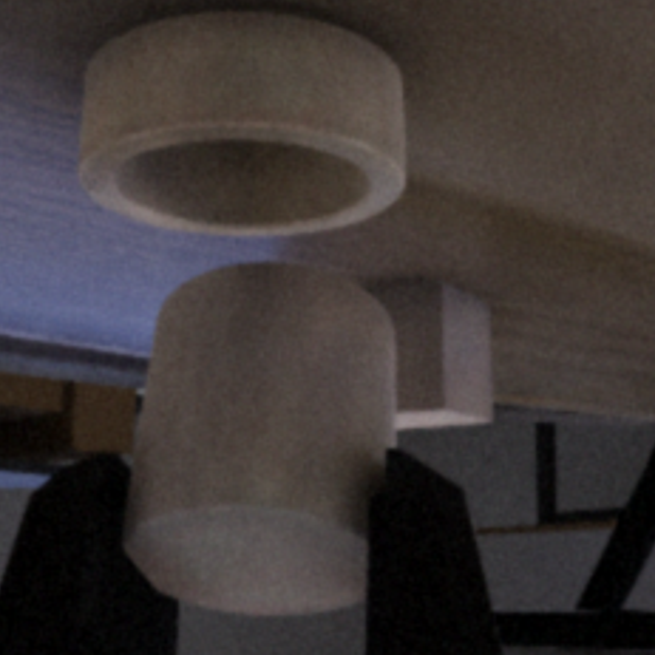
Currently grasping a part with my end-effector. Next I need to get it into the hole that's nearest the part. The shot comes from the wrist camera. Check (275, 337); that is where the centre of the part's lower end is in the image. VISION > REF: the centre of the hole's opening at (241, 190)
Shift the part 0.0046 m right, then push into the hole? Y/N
No. That move goes the wrong way. Tilt the part's back end 3° right and 24° away from the camera, pivoting on its leading end. Shift the part 0.0046 m left. Then push it straight in.
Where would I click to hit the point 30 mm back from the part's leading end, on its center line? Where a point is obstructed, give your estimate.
(256, 563)
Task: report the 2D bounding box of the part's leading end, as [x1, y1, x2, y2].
[157, 260, 395, 401]
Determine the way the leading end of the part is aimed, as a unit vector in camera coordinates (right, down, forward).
[0.09, -0.72, 0.69]
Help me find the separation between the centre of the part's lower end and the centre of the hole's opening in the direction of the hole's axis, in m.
0.0190 m
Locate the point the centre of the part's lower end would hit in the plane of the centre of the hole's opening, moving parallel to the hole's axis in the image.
(277, 190)
